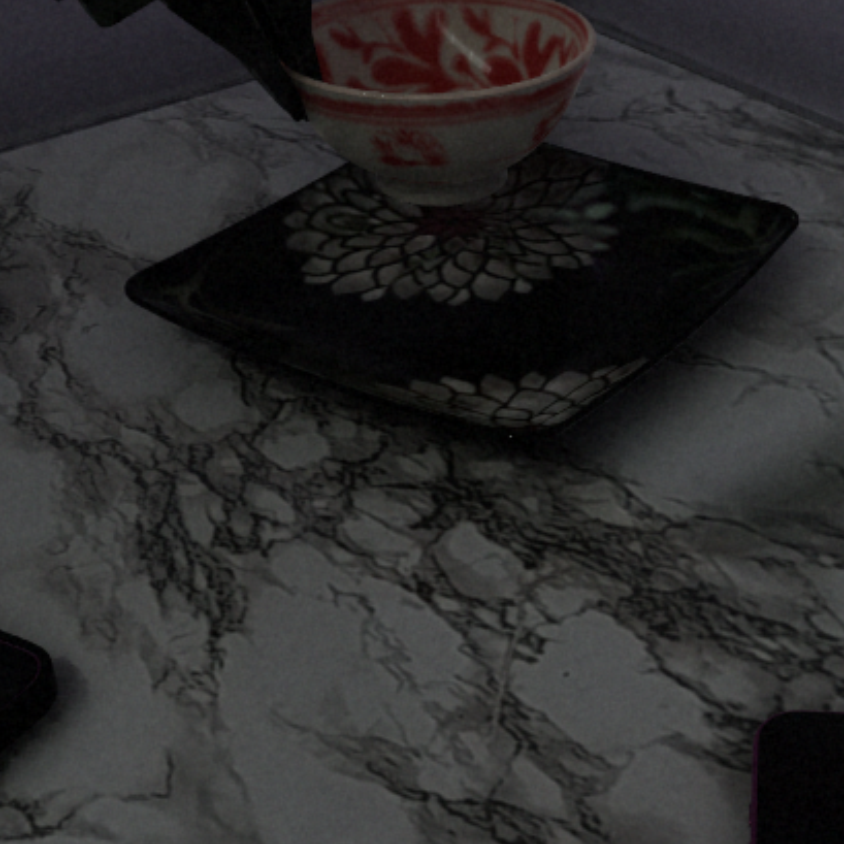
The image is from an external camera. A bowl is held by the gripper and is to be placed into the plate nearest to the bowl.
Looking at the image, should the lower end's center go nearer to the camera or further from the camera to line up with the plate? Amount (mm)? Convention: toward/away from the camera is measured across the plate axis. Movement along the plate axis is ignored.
9 mm nearer

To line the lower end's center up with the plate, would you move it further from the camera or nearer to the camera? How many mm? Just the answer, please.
9 mm nearer

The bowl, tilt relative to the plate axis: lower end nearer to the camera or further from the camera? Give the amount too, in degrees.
1° nearer

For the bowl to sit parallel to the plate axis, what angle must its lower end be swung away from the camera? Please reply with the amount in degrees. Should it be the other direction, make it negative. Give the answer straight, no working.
+1

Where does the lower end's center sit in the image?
[442, 178]

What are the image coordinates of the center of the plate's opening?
[480, 255]

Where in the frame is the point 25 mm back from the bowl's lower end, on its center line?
[438, 117]

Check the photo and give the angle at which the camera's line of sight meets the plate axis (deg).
62

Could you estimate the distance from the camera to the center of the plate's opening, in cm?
62.8 cm

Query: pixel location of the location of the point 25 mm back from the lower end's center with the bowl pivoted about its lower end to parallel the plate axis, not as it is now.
[438, 117]

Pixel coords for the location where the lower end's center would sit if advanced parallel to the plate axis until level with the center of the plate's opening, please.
[446, 246]

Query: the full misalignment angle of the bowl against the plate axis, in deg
1
